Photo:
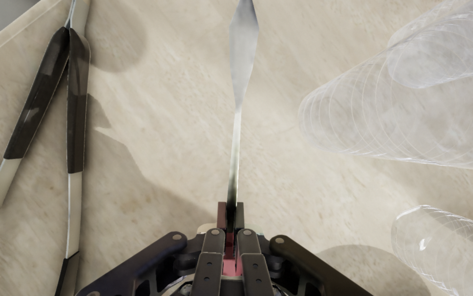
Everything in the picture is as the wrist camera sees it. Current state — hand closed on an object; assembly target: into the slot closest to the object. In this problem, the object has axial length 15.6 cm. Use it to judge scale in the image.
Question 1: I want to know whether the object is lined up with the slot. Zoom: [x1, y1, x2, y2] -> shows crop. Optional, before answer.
[180, 170, 280, 270]
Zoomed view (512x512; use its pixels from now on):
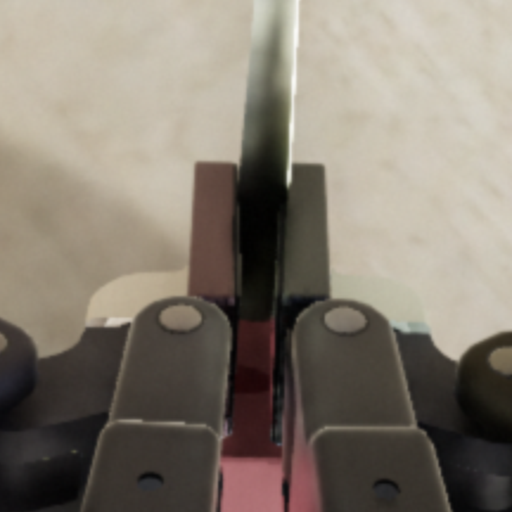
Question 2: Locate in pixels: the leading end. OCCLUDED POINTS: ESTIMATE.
[254, 319]
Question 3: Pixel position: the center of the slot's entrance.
[235, 378]
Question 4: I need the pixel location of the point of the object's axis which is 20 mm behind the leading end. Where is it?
[263, 194]
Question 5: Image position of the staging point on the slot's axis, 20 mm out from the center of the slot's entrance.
[243, 264]
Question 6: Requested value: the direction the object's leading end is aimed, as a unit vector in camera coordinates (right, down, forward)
[-0.07, 0.97, 0.23]
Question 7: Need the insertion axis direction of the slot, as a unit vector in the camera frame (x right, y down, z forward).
[-0.07, 0.94, 0.33]
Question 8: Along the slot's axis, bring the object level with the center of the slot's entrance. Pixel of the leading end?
[250, 371]
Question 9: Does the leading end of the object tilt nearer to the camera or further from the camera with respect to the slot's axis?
nearer
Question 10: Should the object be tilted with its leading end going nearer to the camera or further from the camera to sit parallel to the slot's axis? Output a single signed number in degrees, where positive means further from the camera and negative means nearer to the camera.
6
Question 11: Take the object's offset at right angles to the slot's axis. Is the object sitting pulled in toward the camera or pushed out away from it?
Pushed out away from the camera, 1.6 mm.
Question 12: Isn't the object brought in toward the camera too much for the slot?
No
